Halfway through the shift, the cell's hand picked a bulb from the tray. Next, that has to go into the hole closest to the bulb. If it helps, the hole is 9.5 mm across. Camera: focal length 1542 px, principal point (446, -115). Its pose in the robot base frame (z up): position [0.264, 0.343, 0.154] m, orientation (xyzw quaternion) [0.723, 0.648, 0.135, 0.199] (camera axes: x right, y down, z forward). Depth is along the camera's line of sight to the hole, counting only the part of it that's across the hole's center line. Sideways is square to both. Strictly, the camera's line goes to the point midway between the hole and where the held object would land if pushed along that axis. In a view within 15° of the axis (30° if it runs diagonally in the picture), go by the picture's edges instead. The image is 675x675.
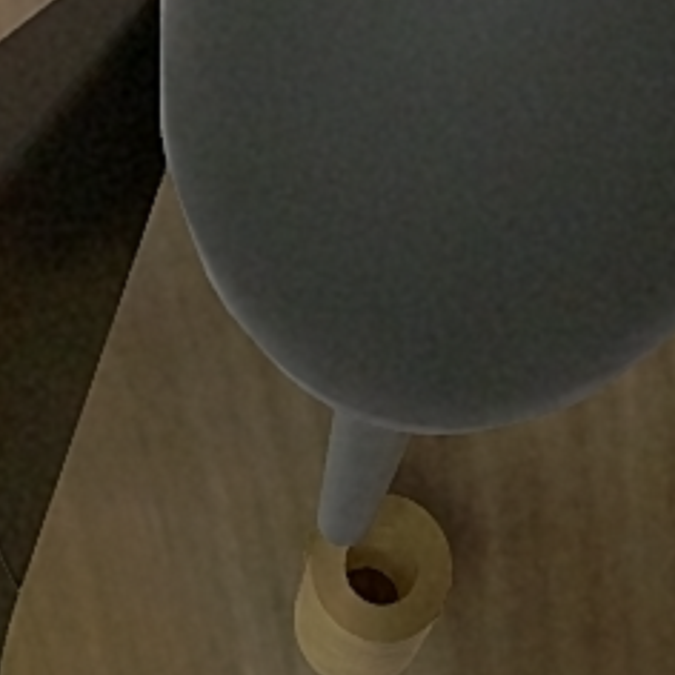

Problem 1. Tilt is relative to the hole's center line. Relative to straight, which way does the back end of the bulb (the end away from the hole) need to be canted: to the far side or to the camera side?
Camera side

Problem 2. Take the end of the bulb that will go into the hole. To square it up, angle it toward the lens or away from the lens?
Away from the lens

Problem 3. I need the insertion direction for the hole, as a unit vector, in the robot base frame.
[0.88, -0.29, -0.38]

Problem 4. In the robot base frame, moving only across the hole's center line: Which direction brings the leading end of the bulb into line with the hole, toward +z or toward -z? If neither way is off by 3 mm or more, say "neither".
neither

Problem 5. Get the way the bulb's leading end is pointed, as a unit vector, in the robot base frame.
[0.92, -0.30, -0.24]

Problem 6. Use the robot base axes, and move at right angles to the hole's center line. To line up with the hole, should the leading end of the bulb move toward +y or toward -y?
+y

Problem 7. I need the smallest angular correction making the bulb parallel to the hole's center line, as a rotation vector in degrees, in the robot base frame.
[3, 8, 0]

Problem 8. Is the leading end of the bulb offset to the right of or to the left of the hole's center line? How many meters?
left, 0.0063 m

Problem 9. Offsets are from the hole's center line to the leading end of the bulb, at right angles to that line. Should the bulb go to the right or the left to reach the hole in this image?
The right

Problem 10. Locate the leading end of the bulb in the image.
(343, 523)

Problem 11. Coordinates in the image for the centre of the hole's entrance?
(381, 565)

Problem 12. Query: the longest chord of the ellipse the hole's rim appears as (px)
79 px

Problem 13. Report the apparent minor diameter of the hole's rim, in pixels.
74 px

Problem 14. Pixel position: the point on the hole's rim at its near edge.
(367, 602)

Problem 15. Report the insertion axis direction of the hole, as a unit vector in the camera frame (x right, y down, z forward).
[-0.16, 0.62, 0.77]

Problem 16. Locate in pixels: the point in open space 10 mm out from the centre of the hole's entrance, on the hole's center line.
(392, 542)

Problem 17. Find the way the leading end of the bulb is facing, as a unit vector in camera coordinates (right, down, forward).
[-0.17, 0.73, 0.66]

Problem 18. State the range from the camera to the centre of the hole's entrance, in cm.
21.4 cm

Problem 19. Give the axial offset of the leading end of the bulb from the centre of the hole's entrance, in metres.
0.0117 m

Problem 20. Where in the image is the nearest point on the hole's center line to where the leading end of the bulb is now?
(393, 537)
